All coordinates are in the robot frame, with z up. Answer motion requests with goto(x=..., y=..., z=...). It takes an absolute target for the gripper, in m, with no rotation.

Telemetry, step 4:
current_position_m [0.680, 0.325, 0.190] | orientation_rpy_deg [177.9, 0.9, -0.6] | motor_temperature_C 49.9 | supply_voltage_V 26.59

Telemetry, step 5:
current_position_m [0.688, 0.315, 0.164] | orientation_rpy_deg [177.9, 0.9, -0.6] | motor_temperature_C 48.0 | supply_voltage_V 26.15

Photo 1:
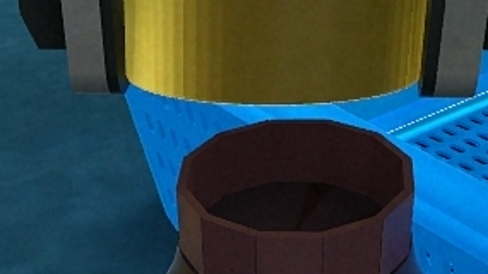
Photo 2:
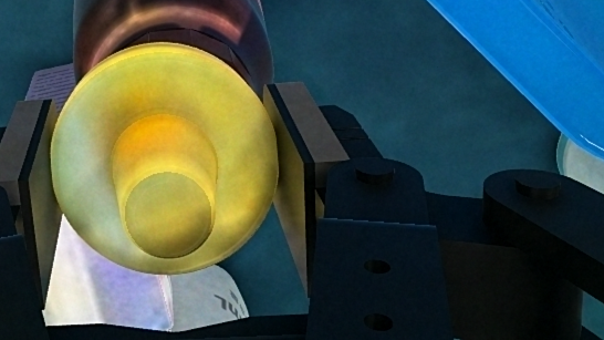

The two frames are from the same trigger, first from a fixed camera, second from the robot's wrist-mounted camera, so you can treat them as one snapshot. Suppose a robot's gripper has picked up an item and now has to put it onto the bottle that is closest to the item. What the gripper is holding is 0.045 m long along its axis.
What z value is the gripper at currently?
0.164
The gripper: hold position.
goto(x=0.688, y=0.315, z=0.164)
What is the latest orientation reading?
[177.9, 0.9, -0.6]
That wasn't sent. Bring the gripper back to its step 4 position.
goto(x=0.680, y=0.325, z=0.190)
